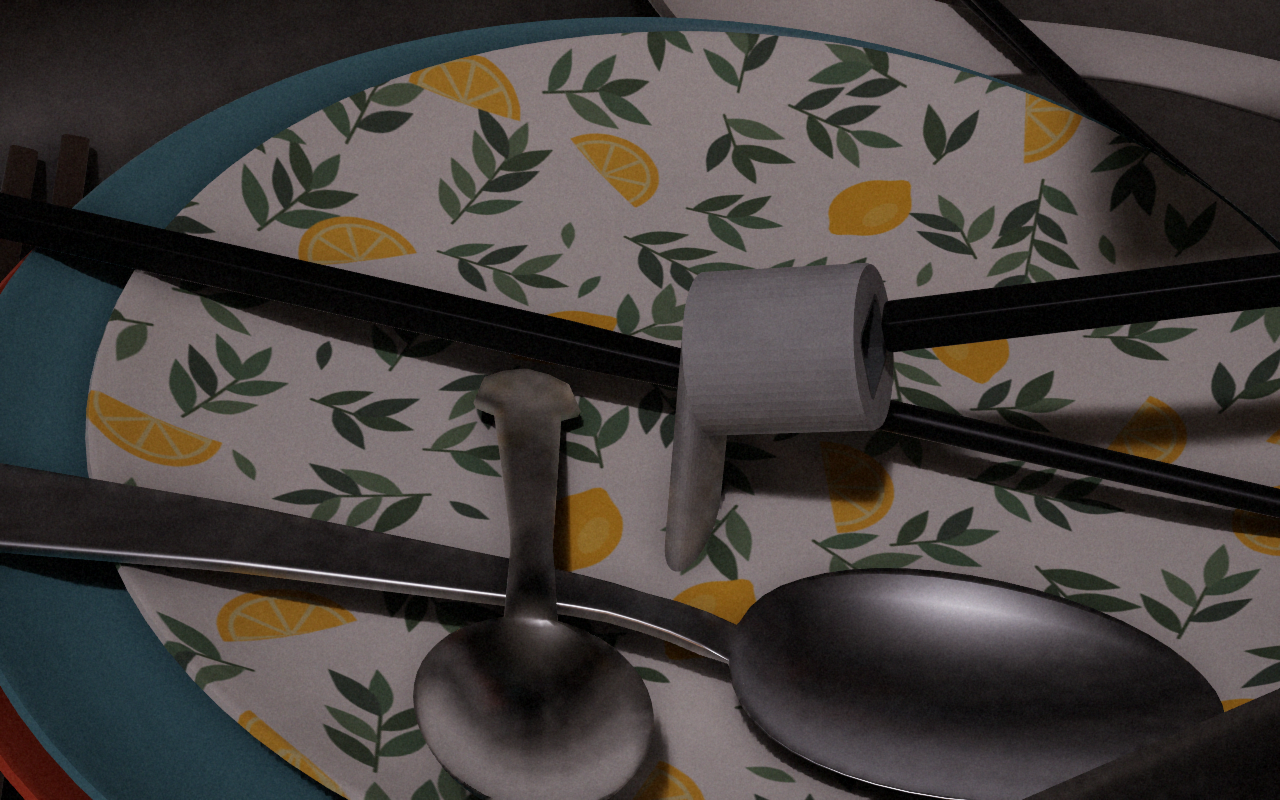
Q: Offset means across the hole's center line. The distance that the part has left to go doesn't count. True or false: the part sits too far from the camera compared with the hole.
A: True
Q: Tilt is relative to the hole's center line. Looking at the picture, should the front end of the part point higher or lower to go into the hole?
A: higher
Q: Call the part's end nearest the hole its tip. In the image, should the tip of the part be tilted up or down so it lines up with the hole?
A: up
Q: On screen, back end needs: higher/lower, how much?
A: Lower, 4°
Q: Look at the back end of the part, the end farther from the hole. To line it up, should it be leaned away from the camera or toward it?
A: Toward it
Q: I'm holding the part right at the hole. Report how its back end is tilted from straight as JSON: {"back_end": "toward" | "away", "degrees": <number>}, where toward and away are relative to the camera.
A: {"back_end": "away", "degrees": 6}
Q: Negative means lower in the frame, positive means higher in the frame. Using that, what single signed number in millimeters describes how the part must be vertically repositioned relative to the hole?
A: -3 mm
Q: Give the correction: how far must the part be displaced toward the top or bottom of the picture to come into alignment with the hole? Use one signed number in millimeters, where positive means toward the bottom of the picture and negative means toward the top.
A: +3 mm
